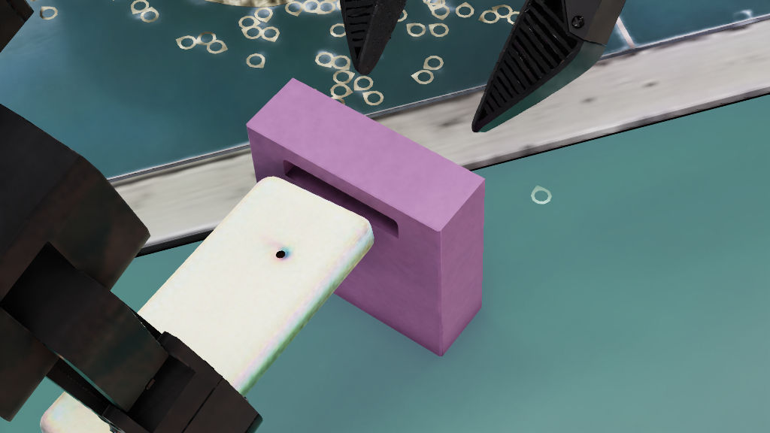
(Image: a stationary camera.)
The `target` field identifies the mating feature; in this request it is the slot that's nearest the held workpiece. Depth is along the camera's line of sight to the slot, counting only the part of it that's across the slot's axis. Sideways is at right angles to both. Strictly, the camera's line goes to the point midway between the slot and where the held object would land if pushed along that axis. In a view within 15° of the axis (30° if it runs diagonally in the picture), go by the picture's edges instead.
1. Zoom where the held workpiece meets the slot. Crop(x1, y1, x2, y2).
crop(120, 40, 500, 420)
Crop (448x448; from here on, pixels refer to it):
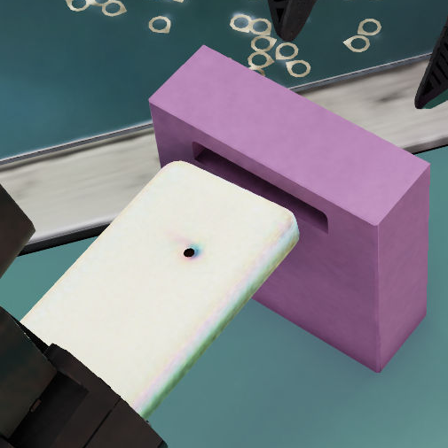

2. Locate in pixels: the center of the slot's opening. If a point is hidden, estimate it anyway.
(259, 186)

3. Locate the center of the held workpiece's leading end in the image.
(239, 191)

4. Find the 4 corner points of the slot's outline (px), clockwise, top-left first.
(191, 139), (327, 214), (328, 234), (194, 159)

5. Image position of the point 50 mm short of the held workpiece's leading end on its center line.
(133, 309)

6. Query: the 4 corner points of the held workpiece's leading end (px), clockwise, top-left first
(178, 155), (297, 211), (301, 228), (183, 172)

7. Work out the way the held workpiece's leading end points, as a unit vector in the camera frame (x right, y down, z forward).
[0.58, -0.68, 0.45]

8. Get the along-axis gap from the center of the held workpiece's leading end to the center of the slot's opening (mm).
9 mm

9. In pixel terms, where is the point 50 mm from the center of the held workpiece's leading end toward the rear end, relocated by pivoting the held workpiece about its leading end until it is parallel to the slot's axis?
(132, 306)

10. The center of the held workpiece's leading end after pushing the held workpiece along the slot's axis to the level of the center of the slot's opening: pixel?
(257, 171)

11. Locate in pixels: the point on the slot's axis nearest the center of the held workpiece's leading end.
(240, 205)

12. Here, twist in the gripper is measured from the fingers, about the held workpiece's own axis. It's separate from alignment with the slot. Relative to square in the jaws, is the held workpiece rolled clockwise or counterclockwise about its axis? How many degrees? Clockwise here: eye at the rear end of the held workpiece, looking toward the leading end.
counterclockwise, 7°

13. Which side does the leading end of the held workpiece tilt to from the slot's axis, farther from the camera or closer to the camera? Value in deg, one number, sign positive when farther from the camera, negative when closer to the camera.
-1

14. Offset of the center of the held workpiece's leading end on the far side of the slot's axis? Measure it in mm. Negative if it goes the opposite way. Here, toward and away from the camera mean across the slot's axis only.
-6

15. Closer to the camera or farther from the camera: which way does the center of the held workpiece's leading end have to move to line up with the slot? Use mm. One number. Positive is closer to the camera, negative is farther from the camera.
-6

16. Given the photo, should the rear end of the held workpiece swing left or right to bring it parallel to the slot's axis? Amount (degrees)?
left, 1°

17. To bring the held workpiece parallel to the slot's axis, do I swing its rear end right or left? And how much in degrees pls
left, 1°

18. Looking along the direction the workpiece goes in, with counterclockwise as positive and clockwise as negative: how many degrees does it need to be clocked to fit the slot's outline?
-7°

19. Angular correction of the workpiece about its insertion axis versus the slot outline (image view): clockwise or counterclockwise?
clockwise

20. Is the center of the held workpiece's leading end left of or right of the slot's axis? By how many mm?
left, 3 mm

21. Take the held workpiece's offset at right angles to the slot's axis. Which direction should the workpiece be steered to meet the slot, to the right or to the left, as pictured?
It should be steered to the right.
